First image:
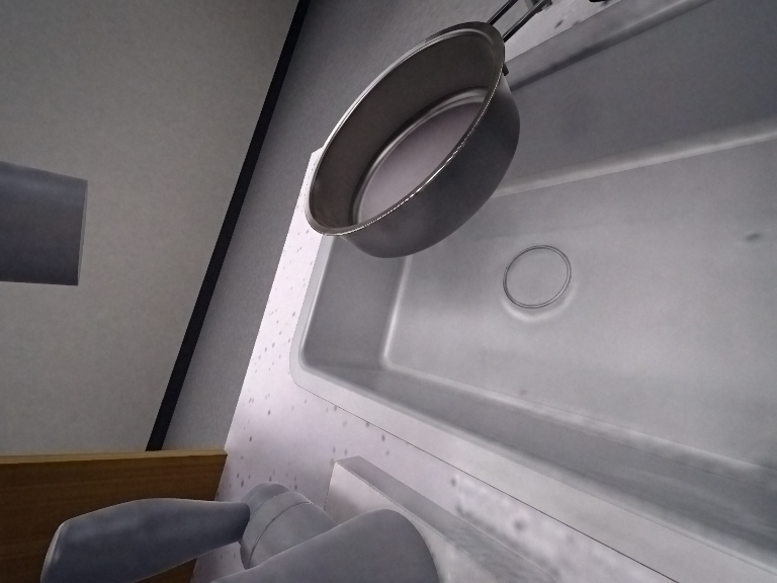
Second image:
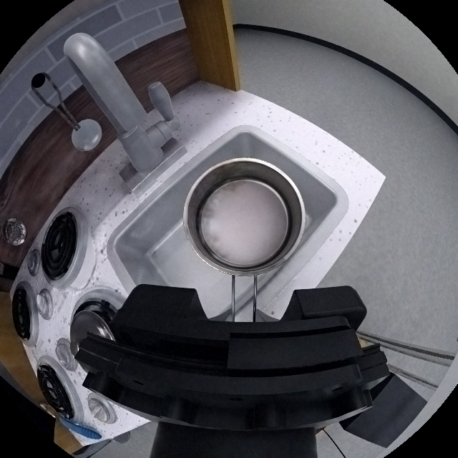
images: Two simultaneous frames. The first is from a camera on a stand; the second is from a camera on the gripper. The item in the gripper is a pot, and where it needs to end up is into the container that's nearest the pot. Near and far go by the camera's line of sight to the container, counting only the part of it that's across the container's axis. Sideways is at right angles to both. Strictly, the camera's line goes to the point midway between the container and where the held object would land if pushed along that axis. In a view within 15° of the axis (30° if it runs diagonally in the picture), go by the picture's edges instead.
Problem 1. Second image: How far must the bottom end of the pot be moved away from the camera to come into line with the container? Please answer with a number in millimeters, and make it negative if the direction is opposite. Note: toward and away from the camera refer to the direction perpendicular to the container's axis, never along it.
15.1

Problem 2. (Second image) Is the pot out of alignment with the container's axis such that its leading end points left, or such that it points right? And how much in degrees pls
Left, 0.8 degrees

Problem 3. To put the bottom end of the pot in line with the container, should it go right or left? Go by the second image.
Left

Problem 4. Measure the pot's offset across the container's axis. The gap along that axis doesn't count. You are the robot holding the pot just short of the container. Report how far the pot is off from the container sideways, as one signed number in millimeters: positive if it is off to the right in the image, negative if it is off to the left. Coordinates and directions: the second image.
+23.6 mm

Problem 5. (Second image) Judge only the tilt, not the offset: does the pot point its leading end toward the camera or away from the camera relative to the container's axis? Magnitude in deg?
Away, 8.2 degrees

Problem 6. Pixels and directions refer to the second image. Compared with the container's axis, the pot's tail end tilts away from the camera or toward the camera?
Toward
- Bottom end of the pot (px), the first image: x=424, y=176
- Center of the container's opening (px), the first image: x=464, y=238
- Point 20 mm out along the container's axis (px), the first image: x=437, y=219
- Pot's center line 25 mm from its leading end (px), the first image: x=390, y=137
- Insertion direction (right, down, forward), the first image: [0.70, 0.29, 0.65]
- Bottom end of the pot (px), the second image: x=244, y=220
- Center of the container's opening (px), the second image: x=219, y=221
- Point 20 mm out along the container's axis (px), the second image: x=215, y=214
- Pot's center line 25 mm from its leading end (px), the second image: x=244, y=213
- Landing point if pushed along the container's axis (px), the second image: x=245, y=227
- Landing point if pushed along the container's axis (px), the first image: x=448, y=196

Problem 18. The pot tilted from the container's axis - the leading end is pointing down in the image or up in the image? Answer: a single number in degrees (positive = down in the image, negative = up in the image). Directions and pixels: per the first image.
7.9

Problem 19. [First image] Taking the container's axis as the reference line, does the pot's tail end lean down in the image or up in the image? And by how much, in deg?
Up, 7.9 degrees
